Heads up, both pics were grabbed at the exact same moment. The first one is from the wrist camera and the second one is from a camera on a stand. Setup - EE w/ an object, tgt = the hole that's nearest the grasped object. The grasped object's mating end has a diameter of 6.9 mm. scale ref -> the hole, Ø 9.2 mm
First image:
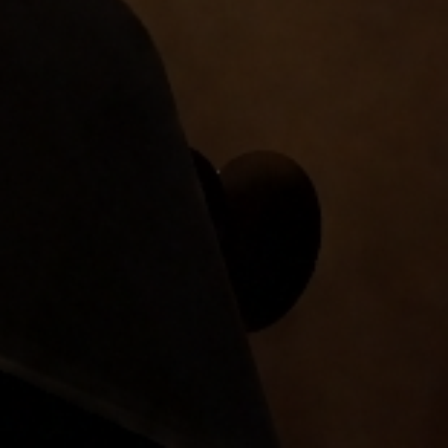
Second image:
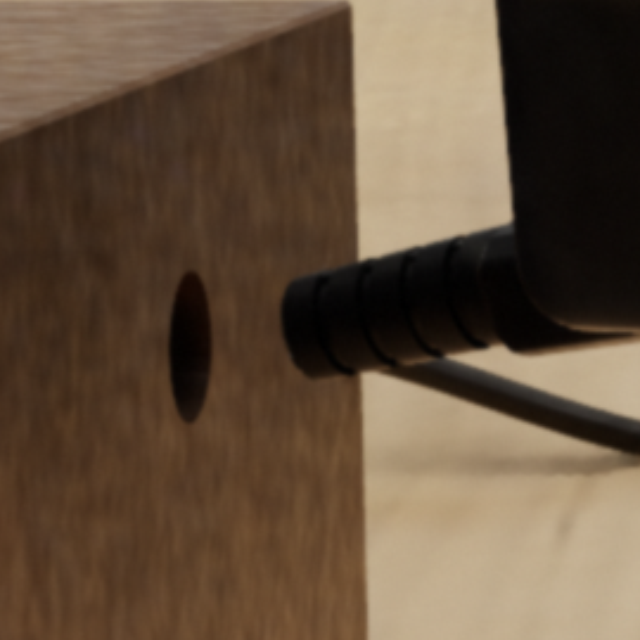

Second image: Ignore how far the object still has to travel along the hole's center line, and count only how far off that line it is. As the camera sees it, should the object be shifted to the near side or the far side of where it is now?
the far side

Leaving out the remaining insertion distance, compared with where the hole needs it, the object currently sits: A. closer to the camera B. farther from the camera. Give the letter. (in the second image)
A

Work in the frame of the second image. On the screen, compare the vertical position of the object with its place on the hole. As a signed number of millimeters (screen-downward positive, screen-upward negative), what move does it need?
+1.1 mm

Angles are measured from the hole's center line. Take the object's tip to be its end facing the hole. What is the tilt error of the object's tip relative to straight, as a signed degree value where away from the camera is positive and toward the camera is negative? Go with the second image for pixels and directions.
+14°

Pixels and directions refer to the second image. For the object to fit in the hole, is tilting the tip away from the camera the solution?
No

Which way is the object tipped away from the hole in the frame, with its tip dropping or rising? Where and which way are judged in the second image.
dropping

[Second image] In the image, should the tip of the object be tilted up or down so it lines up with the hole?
up
